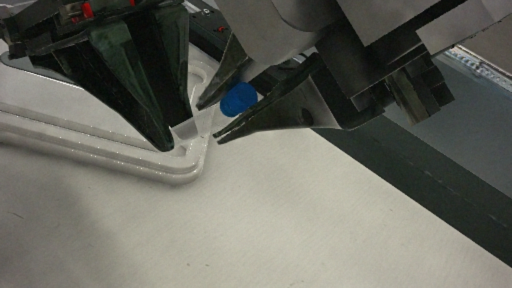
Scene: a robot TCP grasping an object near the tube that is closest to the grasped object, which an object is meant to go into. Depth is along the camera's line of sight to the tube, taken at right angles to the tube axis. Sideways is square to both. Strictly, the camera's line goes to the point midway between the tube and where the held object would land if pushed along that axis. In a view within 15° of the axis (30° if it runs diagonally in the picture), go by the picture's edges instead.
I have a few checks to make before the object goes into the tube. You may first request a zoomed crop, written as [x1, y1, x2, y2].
[170, 70, 270, 170]
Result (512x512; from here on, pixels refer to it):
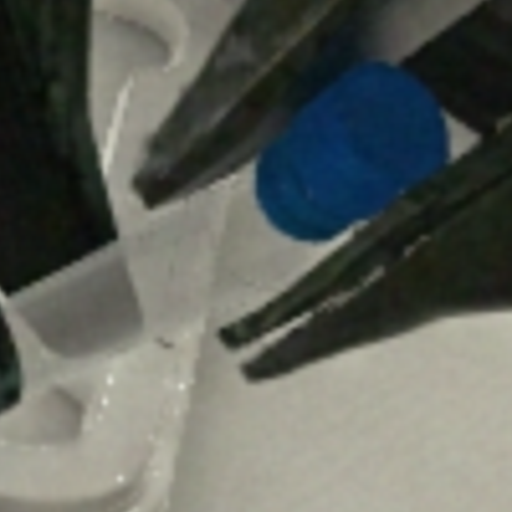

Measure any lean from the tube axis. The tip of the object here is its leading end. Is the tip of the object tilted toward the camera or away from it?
toward

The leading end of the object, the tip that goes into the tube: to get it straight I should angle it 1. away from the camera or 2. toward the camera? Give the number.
1

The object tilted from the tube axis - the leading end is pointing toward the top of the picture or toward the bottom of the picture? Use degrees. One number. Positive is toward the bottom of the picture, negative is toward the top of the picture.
+7

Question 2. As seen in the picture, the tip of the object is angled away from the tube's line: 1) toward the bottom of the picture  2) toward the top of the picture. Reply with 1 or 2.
1

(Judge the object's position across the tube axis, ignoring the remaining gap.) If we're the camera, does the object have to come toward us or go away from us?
away from us
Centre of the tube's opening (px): (260, 231)
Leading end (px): (294, 196)
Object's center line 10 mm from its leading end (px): (353, 154)
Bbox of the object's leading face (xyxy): [246, 144, 341, 249]
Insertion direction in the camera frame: [-0.58, 0.21, 0.79]
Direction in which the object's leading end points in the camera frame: [-0.59, 0.35, 0.73]
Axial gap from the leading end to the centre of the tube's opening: 15 mm
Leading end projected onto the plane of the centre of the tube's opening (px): (212, 236)
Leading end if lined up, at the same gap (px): (344, 191)
